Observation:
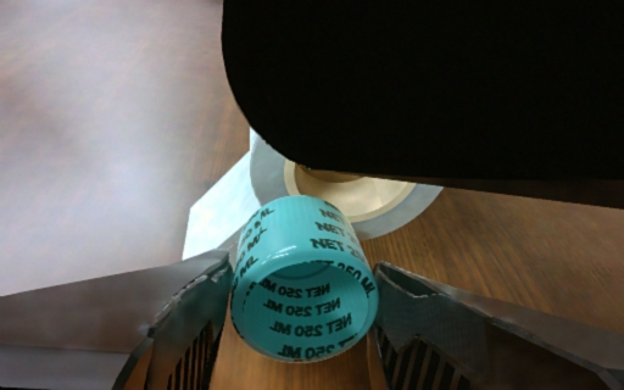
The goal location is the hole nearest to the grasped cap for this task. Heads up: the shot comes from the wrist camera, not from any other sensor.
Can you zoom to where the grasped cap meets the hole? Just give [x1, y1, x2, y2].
[120, 30, 480, 390]
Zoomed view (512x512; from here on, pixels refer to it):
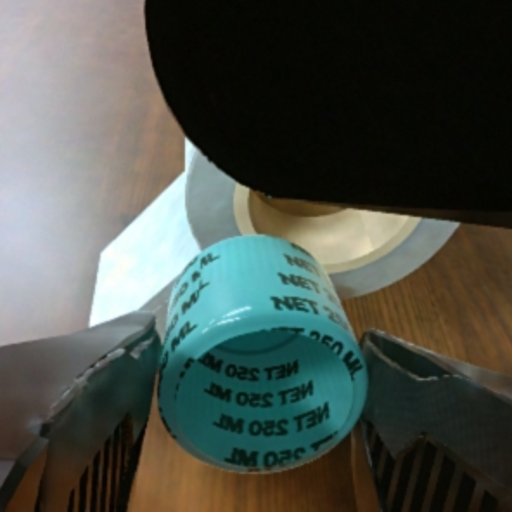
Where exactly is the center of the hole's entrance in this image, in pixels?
(333, 199)
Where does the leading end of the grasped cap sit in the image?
(251, 301)
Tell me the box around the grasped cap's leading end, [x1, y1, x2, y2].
[172, 231, 329, 364]
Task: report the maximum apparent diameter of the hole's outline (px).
174 px
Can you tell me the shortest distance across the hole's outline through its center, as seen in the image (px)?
137 px
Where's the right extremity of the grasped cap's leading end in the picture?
(328, 283)
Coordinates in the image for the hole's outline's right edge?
(418, 181)
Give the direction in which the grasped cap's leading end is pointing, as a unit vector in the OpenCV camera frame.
[-0.11, -0.46, 0.88]
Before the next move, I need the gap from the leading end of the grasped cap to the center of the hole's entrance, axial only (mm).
12.8 mm
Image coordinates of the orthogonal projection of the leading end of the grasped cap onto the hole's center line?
(346, 240)
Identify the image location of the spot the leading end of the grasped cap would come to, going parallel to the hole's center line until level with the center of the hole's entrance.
(246, 258)
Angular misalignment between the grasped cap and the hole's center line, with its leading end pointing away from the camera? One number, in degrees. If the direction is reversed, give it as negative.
12
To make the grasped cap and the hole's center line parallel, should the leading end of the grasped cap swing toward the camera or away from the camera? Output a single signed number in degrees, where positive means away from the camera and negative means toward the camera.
-12
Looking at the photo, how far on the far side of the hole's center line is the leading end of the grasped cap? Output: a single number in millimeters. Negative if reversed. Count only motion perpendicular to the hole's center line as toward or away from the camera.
10.5
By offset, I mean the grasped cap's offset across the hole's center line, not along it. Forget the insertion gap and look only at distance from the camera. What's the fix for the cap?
Move it toward the camera.
